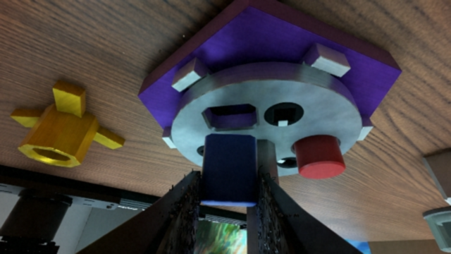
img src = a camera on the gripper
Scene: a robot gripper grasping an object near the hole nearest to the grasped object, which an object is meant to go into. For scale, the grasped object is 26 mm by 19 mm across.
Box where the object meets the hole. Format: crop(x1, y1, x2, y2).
crop(160, 90, 320, 250)
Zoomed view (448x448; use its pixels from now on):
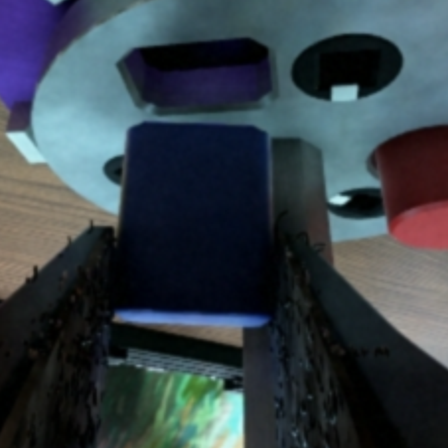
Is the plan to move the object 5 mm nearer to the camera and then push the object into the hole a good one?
No. Swing the object's tail end 9° nearer to the camera, pivoting on its leading end. Twist it 11° anticlockwise, as seen from its tail end. Then make that move, and push it straight in.
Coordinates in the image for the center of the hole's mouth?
(199, 80)
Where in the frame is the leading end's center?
(197, 140)
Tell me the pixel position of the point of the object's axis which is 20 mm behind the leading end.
(194, 247)
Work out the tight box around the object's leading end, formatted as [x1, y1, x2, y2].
[125, 118, 272, 160]
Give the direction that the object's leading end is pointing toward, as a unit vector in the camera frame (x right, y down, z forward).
[0.04, -0.90, 0.43]
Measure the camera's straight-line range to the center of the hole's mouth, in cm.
10.7 cm
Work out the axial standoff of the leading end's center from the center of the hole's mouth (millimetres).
10
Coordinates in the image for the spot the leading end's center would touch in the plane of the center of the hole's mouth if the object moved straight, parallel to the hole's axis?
(199, 97)
